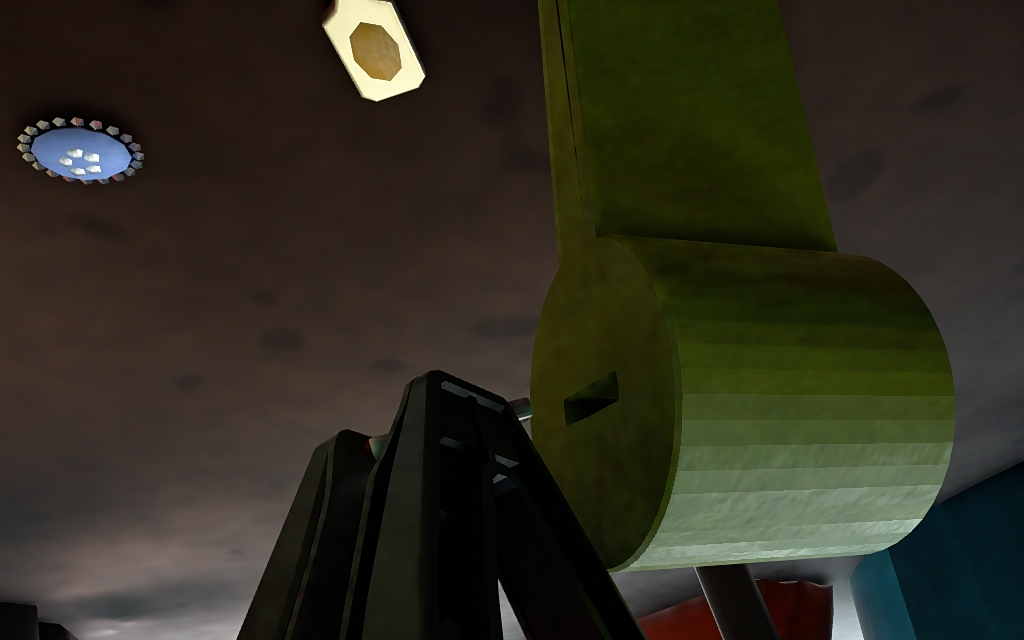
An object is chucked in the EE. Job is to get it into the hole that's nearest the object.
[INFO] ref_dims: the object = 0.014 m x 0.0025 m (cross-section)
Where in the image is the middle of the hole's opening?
(589, 400)

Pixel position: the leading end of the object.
(528, 408)

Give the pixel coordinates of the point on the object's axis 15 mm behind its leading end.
(410, 440)

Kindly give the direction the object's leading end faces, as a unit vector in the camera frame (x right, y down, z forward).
[0.88, -0.19, 0.43]

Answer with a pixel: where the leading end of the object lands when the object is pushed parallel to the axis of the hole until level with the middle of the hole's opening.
(583, 409)

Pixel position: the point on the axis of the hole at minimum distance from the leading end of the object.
(533, 400)

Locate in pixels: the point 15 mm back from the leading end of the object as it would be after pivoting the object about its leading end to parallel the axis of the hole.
(404, 408)

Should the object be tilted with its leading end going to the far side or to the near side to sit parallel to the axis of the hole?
Near side

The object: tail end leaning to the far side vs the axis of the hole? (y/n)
No

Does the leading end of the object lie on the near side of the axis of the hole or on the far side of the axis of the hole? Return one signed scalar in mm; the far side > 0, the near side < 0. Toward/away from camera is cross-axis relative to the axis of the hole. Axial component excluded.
+2

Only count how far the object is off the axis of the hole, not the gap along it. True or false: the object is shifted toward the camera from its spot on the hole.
False

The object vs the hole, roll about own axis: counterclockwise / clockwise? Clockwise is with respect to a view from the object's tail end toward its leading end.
Counterclockwise

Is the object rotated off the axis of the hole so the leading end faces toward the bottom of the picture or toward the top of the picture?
Up

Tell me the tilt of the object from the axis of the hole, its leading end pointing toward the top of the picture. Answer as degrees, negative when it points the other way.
+14
